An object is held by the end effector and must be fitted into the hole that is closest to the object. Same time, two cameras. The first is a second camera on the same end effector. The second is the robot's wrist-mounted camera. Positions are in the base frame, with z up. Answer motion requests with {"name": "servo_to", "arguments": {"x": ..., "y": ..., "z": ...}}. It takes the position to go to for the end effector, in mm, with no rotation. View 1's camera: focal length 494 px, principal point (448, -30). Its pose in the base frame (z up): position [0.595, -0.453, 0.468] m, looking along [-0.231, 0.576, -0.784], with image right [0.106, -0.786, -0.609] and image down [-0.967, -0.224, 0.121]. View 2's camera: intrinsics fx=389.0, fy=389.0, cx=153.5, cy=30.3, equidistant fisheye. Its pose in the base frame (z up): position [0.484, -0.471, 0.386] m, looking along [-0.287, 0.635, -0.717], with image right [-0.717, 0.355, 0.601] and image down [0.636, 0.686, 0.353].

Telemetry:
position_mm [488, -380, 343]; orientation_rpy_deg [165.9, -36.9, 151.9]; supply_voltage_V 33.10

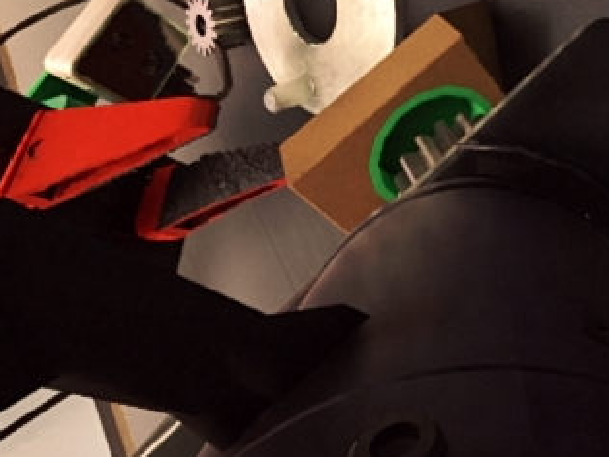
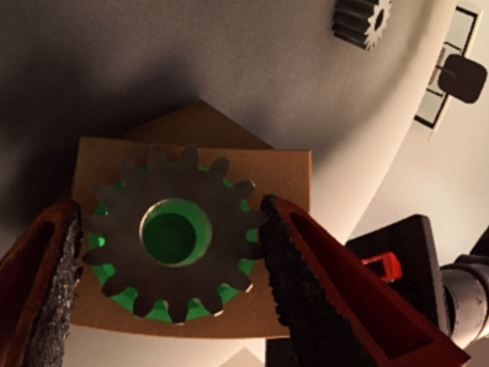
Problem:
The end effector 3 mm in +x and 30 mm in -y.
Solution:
{"name": "servo_to", "arguments": {"x": 491, "y": -410, "z": 343}}
